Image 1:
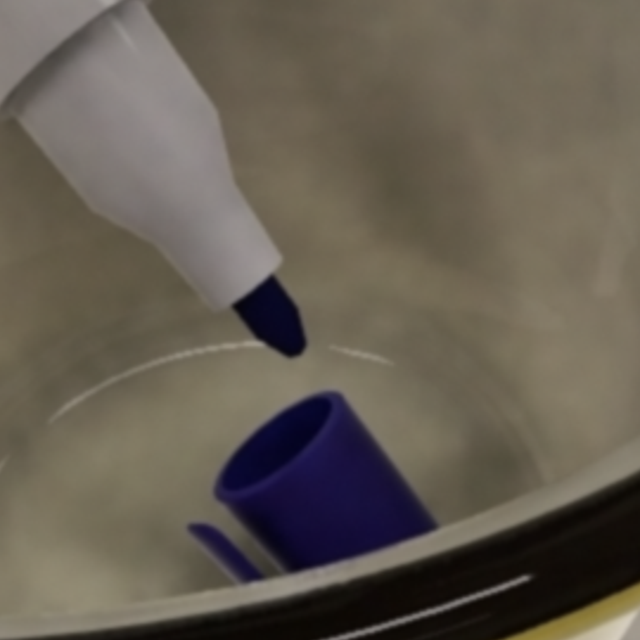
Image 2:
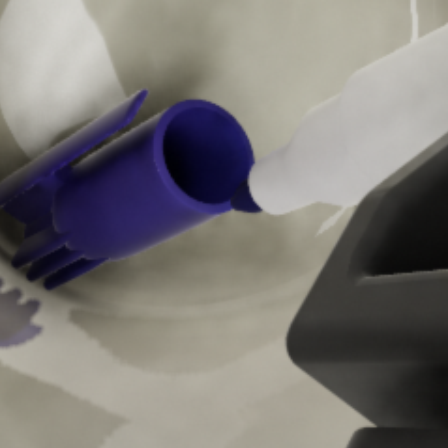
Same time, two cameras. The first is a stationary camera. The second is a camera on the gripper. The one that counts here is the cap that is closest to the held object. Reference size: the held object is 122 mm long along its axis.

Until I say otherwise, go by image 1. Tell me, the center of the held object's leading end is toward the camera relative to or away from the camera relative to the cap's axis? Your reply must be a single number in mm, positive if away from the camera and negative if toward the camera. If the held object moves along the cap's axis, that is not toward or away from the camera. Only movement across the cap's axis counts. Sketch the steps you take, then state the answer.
Image 1: leading end at (301, 355), cap at (275, 442)
Image 2: leading end at (234, 204), cap at (206, 155)
Let g be the gap along the axis, d the offset away from image 1's camera, and s the offset to the right in image 1
s ≈ 6.8 mm
In image 1 it looks 4.5 mm out along the axis: 0.95 g + 0.31 d - 0.01 s = 4.5
In image 2 it looks 0.1 mm out along the axis: 0.65 g + 0.76 d + 0.04 s = 0.1
Solving: g = 6.8 mm, d = -6.0 mm
So: -6.0

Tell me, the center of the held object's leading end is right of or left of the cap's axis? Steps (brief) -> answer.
Leading end at (301, 355), cap at (275, 442)
Gap along the axis ≈ 6.7 mm
Pushed straight in, it lands at (345, 413)
Its miss has a component of 73.1 px right
Scale that way ≈ 10.82 px/mm
Offset = 73.1 / 10.82 = 6.8 mm
So: Right

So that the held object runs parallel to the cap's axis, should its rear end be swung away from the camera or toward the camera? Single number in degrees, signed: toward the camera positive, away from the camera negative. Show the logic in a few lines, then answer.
If it were straight, the held object would be seen about 75° from end-on
It's seen about 76° from end-on
Its rear end leans 76 - 75 = 1° away from the camera, so its leading end points toward the camera
So: 1

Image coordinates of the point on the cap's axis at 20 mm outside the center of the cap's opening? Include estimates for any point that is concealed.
(137, 274)

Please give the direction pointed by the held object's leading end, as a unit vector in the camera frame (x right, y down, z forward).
[0.58, 0.73, 0.36]

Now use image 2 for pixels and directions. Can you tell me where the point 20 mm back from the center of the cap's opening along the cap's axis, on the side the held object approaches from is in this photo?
(304, 103)

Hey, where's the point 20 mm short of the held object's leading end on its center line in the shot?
(340, 153)

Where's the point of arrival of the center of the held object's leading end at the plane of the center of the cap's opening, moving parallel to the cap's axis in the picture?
(202, 220)
